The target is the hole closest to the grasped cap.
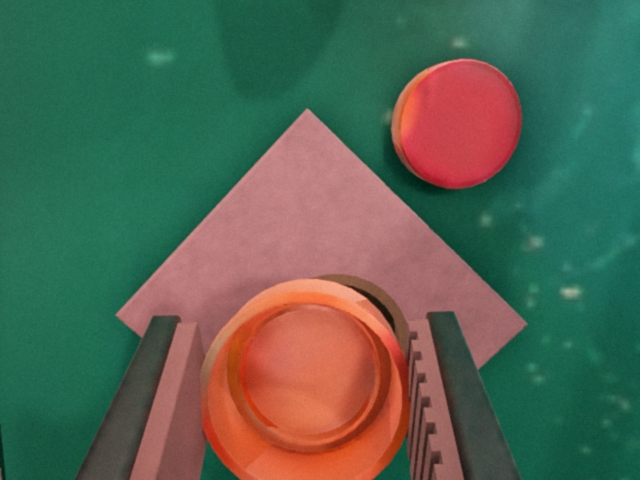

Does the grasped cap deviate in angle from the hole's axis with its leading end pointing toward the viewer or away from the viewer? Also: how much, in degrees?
9 degrees away

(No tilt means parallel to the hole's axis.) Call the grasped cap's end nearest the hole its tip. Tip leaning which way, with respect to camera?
Away from the camera.

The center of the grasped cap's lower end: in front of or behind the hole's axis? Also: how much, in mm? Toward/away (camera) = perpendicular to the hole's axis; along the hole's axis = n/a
15.0 mm in front

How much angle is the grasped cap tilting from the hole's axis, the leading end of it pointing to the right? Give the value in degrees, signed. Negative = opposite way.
0

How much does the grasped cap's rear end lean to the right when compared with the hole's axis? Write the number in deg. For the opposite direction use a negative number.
0
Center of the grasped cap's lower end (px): (309, 368)
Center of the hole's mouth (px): (334, 346)
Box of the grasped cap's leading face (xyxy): [218, 278, 399, 457]
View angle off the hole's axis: 23 degrees
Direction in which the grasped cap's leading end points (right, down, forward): [0.00, -0.06, 1.00]
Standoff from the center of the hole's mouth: 45.7 mm
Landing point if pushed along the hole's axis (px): (313, 291)
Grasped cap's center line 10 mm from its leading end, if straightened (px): (307, 395)
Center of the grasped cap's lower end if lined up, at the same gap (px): (339, 444)
